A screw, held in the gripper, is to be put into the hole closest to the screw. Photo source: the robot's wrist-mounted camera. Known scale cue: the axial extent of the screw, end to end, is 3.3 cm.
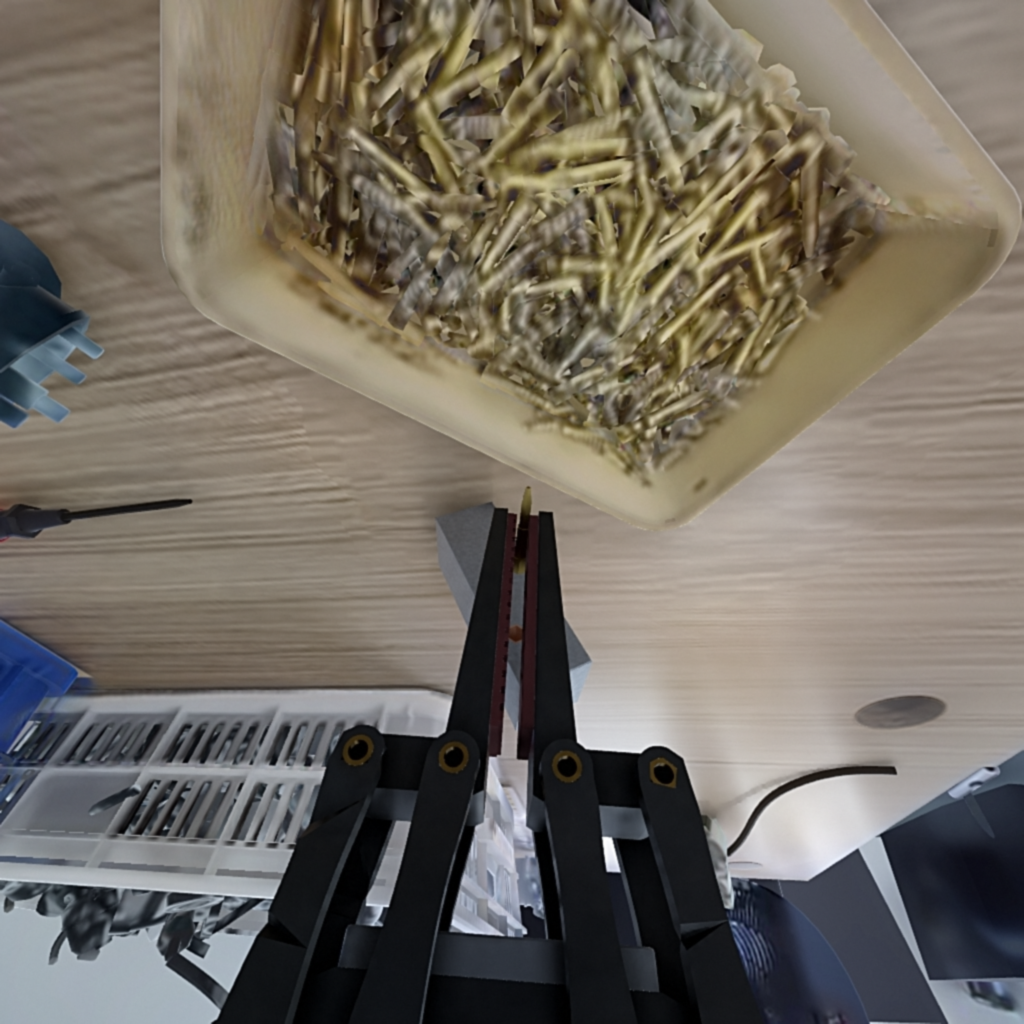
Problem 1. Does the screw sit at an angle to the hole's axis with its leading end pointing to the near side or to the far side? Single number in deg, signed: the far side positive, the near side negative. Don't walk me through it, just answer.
-16.0

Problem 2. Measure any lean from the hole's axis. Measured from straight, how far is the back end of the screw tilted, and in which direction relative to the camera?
16.0°, away from the camera

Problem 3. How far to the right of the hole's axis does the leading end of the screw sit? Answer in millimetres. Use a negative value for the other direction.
-2.1

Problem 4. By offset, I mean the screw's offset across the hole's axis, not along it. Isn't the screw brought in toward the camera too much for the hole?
No

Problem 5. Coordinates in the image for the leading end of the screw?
(518, 569)

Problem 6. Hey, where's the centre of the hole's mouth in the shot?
(516, 633)

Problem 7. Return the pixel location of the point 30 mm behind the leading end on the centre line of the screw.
(527, 495)

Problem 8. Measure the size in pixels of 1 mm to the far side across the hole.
2.2

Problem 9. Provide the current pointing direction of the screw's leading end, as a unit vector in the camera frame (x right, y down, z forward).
[-0.09, 0.87, 0.49]

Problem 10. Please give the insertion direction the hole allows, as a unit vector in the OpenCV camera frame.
[-0.06, 0.70, 0.71]

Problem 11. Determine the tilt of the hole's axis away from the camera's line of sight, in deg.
30.8 degrees

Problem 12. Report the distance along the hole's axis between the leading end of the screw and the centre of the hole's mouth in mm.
31.7 mm

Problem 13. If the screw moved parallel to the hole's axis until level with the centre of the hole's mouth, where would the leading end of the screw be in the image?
(512, 617)

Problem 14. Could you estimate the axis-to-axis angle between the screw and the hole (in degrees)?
16.0 degrees
